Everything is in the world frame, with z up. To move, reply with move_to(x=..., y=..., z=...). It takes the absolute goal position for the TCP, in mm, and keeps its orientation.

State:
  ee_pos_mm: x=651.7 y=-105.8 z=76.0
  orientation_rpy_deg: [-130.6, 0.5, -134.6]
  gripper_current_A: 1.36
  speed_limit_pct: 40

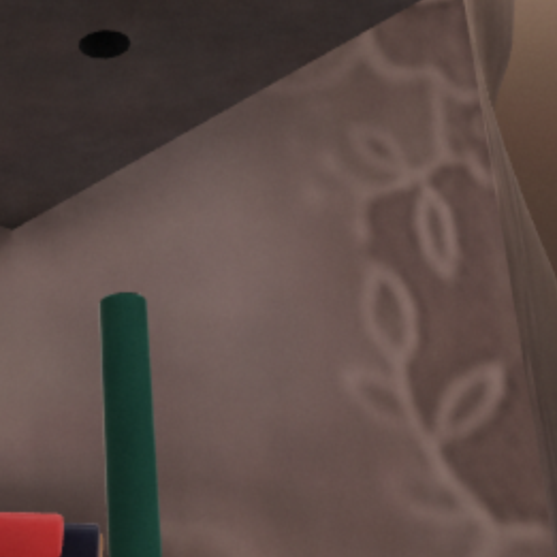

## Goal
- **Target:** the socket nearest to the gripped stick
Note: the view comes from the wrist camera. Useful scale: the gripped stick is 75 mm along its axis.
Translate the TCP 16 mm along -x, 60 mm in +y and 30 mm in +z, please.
move_to(x=635.7, y=-45.8, z=106.0)
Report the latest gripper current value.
1.36 A
